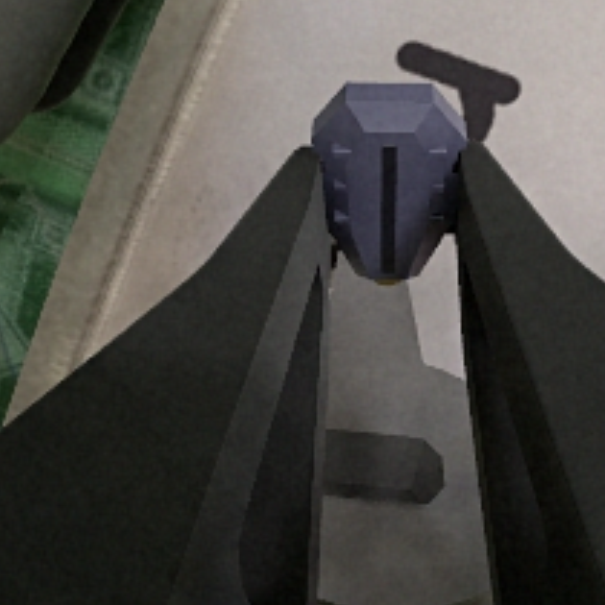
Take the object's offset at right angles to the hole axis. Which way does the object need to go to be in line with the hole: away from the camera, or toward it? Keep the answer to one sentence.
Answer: It needs to go away from the camera.

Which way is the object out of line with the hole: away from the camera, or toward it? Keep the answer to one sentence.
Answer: It is out of line toward the camera.

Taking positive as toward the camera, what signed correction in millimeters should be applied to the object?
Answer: -6.0 mm

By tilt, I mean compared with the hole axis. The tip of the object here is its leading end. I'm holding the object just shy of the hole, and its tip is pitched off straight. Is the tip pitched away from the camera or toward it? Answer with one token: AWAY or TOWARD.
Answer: AWAY

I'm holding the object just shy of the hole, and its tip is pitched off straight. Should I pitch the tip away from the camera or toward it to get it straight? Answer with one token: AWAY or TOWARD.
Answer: TOWARD

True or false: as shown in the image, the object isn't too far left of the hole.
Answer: False

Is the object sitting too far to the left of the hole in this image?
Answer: Yes

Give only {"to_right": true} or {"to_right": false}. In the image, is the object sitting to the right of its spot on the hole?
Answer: {"to_right": false}

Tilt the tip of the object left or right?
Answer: Left

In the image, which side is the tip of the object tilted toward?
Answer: Right

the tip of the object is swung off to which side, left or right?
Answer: right
